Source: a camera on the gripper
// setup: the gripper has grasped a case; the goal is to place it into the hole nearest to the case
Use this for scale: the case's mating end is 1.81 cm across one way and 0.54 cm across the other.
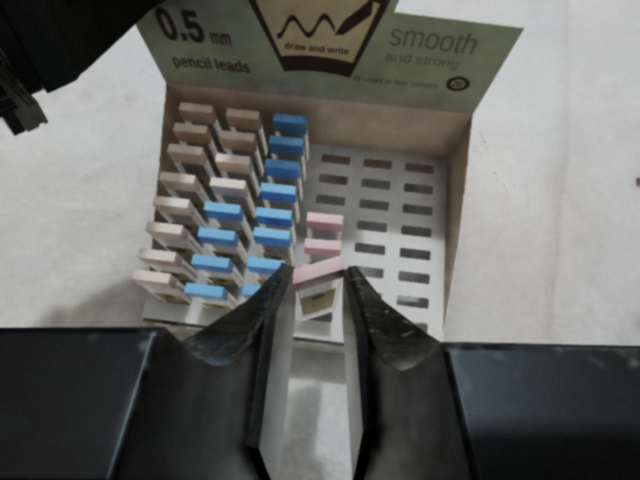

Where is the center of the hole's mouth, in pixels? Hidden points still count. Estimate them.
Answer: (316, 315)
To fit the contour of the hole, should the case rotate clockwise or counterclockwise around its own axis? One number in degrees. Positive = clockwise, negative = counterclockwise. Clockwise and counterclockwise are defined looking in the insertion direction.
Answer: +25
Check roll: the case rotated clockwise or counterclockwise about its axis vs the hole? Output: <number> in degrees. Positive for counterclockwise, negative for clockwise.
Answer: +25
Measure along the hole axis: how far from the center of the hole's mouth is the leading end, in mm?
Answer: Can't tell exactly when looking along the axis: roughly 7 to 32 mm. A side view would settle it.
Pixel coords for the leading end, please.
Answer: (315, 311)
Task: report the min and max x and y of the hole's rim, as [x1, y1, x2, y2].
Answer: [300, 308, 332, 322]
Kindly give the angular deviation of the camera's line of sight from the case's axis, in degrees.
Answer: 11
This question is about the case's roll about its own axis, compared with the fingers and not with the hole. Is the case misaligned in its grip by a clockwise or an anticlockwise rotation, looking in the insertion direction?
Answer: Anticlockwise
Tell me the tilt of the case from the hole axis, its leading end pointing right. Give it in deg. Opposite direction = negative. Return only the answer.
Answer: -1
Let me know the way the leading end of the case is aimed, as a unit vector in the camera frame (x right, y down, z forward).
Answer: [-0.01, 0.34, 0.94]
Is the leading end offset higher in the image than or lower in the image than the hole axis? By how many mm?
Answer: 3.2 mm lower
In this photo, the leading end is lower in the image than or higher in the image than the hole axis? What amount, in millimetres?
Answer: 3.2 mm lower
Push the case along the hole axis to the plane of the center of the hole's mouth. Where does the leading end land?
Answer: (316, 321)
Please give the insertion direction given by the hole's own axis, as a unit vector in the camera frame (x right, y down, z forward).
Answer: [0.00, 0.34, 0.94]
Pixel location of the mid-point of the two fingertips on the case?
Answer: (317, 263)
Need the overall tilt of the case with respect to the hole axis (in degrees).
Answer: 1
